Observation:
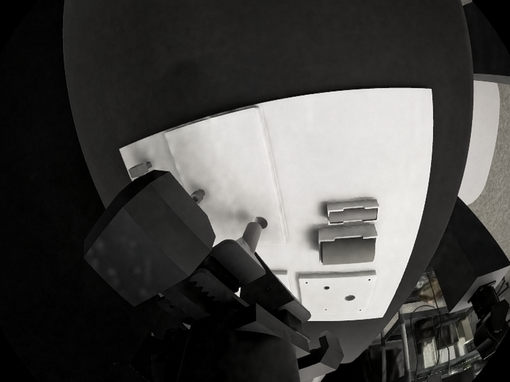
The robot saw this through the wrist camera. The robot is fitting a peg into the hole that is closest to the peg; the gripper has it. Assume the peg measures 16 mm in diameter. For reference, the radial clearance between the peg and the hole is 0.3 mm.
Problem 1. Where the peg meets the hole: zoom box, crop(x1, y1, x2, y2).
crop(210, 170, 310, 270)
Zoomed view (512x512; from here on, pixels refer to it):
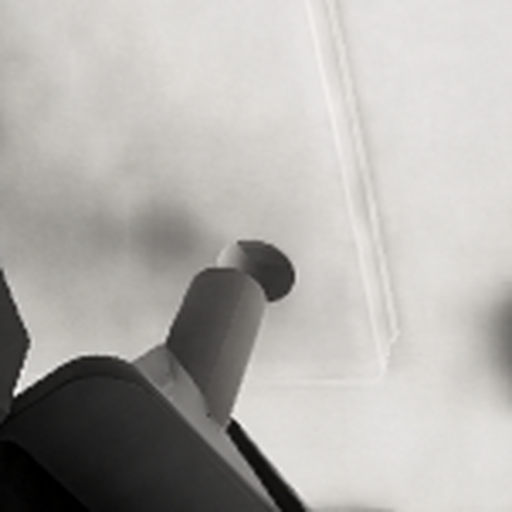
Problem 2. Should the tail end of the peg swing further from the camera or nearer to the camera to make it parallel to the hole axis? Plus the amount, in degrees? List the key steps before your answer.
Leading end at [228, 297]
20 mm back along its center line: [202, 364]
If it were straight, that would be at [199, 363]
The difference has a component of 0.6 px nearer to the camera
At about 3.72 px/mm, that's 0.6 / 3.72 = 0.2 mm
Its tail end leans asin(0.2 / 20) = 1° that way, so its leading end points further from the camera
So: 1° further
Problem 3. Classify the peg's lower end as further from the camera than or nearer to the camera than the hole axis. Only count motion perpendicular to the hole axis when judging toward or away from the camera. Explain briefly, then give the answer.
Leading end at [228, 297], hole at [255, 272]
Gap along the axis ≈ 16.3 mm
Pushed straight in, it lands at [248, 249]
Its miss has a component of 18.1 px nearer to the camera
Scale that way ≈ 3.6 px/mm
Offset = 18.1 / 3.6 = 5.0 mm
So: nearer
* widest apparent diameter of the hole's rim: 78 px
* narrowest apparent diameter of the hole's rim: 59 px
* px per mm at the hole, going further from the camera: 3.5
